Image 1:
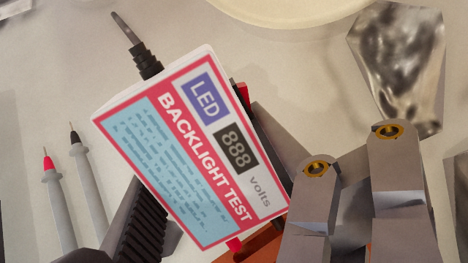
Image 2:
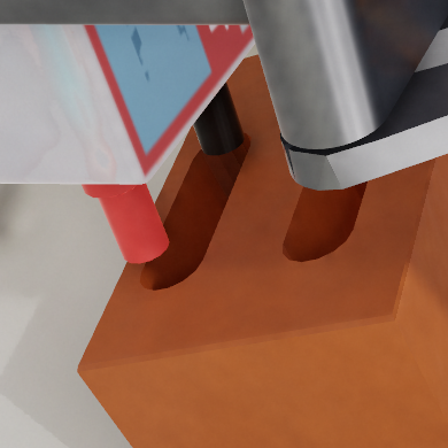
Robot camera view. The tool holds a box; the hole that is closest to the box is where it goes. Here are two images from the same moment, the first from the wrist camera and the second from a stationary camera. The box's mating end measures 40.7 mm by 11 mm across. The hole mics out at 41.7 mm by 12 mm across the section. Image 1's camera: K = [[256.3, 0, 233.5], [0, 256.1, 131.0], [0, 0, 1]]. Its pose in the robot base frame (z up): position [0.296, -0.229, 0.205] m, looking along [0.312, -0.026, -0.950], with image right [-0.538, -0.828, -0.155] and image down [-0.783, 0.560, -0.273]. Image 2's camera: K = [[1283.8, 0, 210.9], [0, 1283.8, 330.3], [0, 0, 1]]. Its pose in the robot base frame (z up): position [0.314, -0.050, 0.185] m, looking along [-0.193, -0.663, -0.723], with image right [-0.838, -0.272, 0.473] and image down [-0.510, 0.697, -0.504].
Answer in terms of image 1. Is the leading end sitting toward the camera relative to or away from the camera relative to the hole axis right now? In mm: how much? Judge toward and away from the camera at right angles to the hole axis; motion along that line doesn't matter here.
0.4 mm away
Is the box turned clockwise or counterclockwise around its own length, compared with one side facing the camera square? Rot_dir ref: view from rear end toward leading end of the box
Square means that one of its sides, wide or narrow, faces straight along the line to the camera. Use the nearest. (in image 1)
Clockwise
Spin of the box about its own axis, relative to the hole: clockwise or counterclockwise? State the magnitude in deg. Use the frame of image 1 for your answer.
9° clockwise
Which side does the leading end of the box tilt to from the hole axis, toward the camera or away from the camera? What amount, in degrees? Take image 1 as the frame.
9° away
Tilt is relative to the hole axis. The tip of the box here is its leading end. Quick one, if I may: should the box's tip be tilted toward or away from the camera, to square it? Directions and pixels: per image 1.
Toward
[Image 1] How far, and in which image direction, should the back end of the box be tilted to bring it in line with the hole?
2° to the left
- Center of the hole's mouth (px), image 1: (261,239)
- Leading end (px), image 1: (258,236)
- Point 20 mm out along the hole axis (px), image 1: (244,216)
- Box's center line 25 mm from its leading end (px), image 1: (239,208)
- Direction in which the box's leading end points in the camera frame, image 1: [0.46, 0.79, 0.39]
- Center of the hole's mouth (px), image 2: (197,206)
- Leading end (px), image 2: (186,193)
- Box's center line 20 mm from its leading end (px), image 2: (147,91)
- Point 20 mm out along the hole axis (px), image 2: (142,113)
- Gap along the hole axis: 3.4 mm
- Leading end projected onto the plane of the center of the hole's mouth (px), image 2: (195,208)
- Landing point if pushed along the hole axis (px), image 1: (260,239)
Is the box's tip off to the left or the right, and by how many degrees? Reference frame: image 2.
The left, 9°
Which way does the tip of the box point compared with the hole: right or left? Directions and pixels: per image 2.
Left
